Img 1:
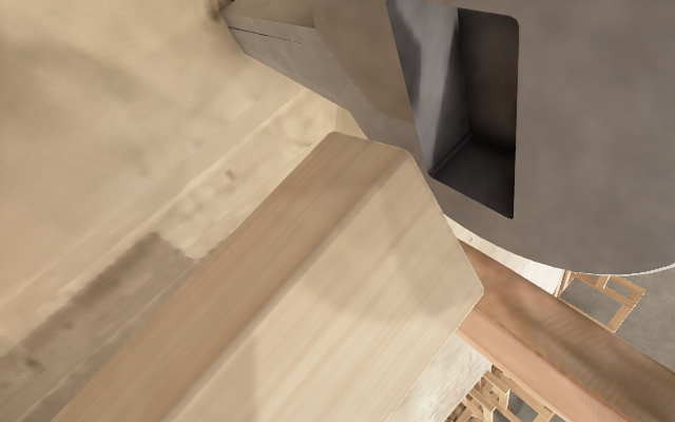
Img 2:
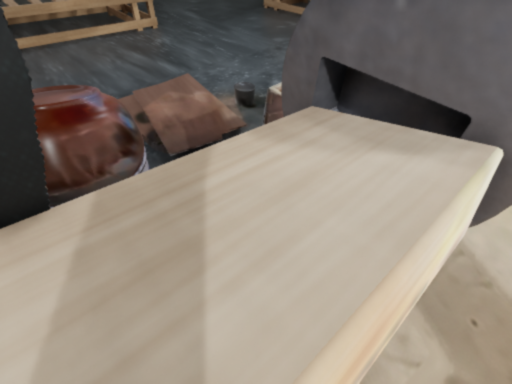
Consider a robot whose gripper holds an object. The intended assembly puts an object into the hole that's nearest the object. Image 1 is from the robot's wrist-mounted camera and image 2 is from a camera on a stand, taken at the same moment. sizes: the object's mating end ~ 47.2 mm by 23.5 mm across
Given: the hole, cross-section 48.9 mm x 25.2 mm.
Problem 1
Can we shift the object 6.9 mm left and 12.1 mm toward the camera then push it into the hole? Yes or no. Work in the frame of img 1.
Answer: No. Tilt the object's tail end 4 deg left, pivoting on its leading end. Twist it 13 deg clockwise, as seen from its tail end. Then make that move, and guide it straight in.
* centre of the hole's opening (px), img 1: (457, 124)
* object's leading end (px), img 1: (414, 214)
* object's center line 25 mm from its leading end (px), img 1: (340, 301)
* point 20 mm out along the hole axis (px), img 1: (389, 191)
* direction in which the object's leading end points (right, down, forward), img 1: [0.66, -0.73, 0.19]
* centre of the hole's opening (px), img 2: (370, 120)
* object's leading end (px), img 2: (379, 162)
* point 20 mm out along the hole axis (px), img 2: (330, 141)
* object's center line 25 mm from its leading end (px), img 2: (321, 202)
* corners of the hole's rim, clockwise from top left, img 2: (321, 55), (474, 117), (423, 190), (308, 121)
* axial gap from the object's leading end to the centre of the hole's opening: 15.7 mm
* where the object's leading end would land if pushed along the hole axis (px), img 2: (408, 142)
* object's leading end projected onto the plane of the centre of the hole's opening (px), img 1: (460, 167)
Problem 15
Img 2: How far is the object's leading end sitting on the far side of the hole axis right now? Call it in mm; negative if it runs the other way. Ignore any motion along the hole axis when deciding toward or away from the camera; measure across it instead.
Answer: -6.8
